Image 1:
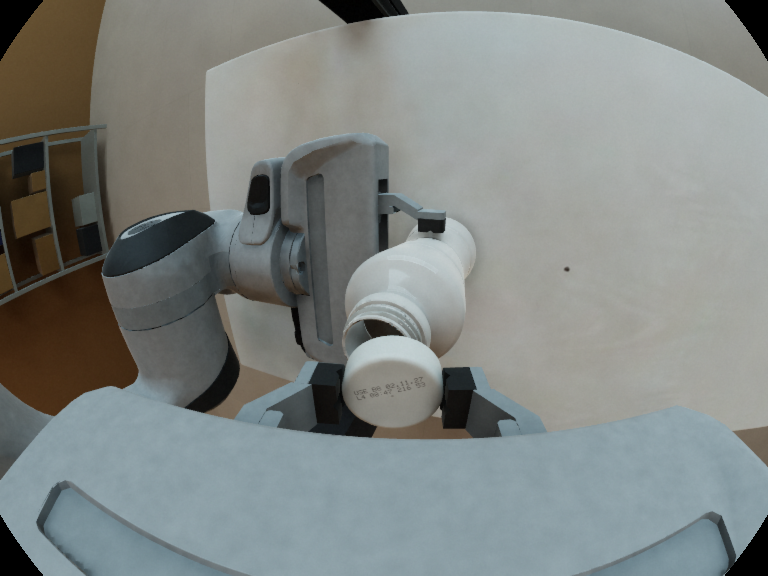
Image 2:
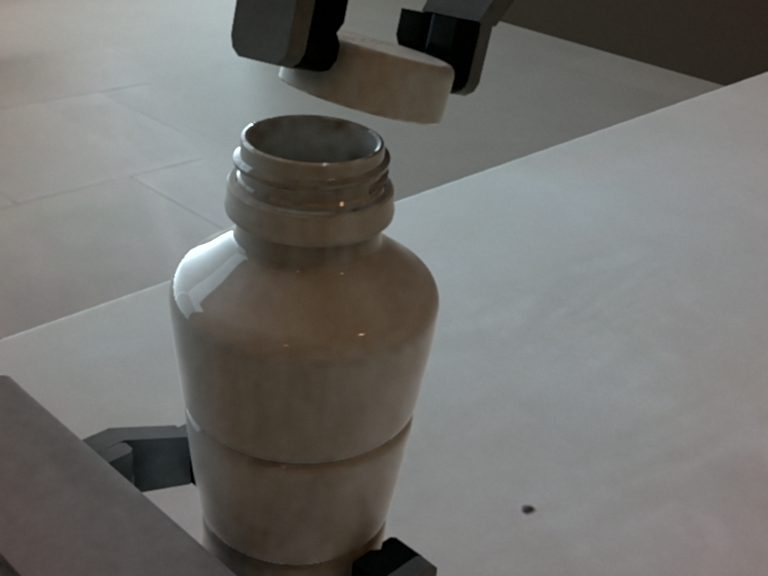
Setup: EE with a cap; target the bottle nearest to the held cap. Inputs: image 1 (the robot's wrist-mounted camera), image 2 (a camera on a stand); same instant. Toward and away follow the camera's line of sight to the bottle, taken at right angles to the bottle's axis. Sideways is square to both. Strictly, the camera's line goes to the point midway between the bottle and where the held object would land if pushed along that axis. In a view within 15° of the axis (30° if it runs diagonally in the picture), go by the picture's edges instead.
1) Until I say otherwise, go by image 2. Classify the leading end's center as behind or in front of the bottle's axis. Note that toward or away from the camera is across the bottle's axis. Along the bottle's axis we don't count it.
Behind

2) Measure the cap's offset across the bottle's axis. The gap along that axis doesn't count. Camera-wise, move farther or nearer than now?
Nearer

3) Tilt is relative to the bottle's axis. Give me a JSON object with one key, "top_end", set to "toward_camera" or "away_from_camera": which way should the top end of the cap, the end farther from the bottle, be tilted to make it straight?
{"top_end": "toward_camera"}

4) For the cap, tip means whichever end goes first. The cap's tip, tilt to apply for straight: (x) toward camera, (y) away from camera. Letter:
y

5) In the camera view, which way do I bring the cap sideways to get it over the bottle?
To the left

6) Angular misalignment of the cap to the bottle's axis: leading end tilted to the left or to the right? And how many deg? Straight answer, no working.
Left, 12°

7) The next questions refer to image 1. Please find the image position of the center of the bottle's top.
[376, 351]

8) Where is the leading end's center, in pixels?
[393, 375]

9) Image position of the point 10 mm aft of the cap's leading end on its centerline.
[392, 392]

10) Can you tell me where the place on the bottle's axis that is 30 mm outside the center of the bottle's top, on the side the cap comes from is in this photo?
[346, 395]

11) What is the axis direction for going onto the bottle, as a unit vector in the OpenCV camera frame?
[0.32, -0.35, 0.88]

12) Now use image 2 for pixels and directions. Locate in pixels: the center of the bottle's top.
[313, 137]

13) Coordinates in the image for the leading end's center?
[360, 99]

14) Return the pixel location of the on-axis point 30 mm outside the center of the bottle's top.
[319, 5]

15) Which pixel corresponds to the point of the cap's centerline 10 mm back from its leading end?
[372, 56]

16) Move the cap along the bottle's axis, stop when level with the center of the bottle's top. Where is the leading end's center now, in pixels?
[358, 134]

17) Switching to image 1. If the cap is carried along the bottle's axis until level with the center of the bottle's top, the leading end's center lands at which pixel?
[399, 363]

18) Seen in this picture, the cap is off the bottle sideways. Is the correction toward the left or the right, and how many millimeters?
Toward the left, 11.1 mm
